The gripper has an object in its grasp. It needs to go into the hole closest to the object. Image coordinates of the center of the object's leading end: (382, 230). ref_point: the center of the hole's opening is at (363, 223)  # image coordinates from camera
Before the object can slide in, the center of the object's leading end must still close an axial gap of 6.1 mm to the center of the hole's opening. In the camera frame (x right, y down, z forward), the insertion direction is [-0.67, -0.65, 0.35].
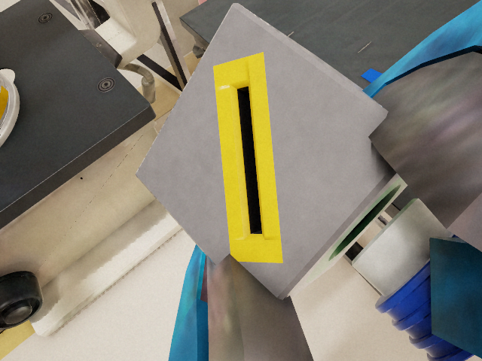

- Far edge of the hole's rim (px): (366, 224)
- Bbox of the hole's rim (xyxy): [329, 185, 398, 258]
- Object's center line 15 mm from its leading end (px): (418, 262)
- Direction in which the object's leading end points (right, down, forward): [-0.67, -0.65, 0.36]
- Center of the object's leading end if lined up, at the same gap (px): (377, 235)
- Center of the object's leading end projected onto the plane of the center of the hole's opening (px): (368, 218)
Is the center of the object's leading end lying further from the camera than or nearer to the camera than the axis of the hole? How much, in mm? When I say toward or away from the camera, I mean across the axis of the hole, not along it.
Can't tell exactly from this view: probably between 8.0 mm nearer and 14.0 mm further. I'd look again from closer, or from another side.
